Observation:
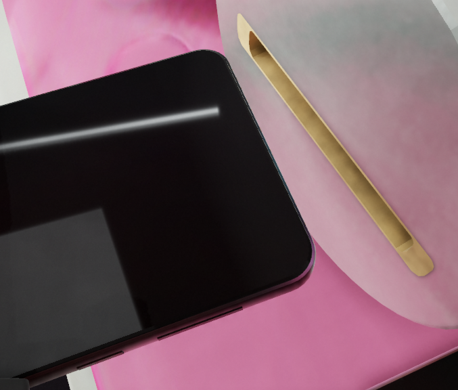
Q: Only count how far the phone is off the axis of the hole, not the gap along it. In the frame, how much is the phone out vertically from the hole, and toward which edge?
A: 3.9 mm, toward the top edge

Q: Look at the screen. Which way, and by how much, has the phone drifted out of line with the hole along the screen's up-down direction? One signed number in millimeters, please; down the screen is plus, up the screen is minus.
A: -3.9 mm

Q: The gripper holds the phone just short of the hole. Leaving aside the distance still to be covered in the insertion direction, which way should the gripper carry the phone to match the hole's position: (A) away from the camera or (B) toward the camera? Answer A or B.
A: A

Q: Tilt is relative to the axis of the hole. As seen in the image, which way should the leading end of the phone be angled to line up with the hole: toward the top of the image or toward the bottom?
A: top

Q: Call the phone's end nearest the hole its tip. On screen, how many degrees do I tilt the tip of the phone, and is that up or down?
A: 9°, up

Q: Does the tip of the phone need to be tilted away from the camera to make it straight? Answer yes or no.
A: yes
